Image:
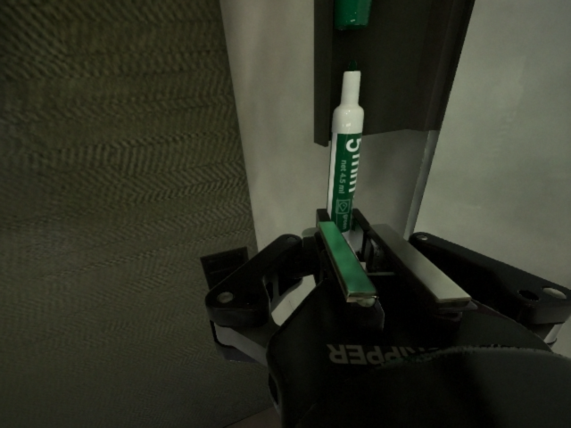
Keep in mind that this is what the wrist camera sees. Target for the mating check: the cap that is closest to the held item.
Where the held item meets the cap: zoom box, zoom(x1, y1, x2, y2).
zoom(280, 0, 430, 150)
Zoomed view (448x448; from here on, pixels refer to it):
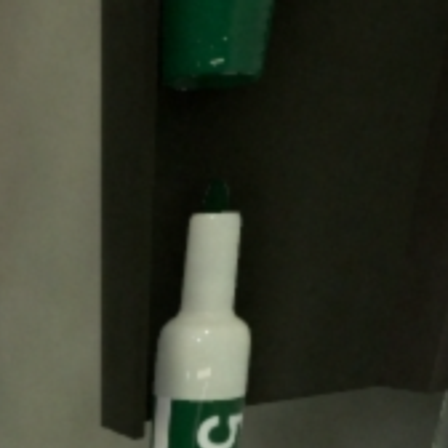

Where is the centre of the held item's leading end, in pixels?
(218, 179)

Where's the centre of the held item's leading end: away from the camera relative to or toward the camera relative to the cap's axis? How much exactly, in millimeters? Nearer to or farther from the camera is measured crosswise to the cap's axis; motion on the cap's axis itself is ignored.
Unclear from this view: somewhere between 1 mm toward and 10 mm away. I'd look again from closer, or from another side.

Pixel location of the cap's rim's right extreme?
(255, 78)

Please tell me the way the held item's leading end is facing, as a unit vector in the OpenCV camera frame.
[-0.03, -0.88, -0.48]

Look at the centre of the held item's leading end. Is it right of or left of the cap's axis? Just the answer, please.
Right

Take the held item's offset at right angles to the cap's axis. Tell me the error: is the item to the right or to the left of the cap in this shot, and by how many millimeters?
To the right, 3 millimeters

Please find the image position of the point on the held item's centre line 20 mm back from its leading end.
(206, 308)

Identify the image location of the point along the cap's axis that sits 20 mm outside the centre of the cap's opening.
(197, 226)

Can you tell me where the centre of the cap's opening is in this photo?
(210, 81)

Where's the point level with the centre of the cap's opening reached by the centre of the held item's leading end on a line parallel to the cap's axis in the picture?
(228, 83)

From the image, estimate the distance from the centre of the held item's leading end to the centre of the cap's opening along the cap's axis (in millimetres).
13

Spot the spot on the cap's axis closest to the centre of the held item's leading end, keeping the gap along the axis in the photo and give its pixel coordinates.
(201, 179)
